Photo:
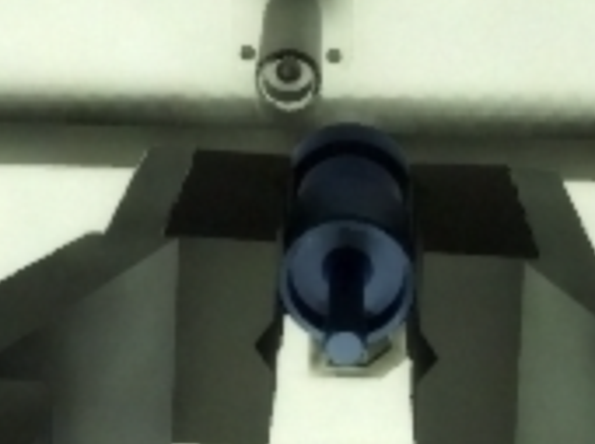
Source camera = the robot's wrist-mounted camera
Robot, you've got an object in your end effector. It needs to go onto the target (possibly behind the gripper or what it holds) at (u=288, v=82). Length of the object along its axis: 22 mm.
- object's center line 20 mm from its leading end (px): (345, 325)
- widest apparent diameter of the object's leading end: 131 px
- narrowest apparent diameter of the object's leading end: 120 px
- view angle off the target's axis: 35°
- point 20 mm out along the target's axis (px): (279, 206)
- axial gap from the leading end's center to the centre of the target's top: 10.7 mm
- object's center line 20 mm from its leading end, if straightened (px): (357, 349)
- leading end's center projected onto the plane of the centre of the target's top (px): (347, 117)

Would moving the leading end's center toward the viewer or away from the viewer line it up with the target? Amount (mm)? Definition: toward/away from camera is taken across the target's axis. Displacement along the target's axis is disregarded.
toward, 5.1 mm

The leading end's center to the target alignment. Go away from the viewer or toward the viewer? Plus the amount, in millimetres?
toward, 5.1 mm

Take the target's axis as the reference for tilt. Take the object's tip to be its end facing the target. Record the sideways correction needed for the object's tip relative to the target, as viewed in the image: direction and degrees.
Left, 3°

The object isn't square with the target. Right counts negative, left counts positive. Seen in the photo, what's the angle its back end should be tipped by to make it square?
-3°

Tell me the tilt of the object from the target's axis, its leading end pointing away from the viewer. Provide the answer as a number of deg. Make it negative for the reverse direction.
+7
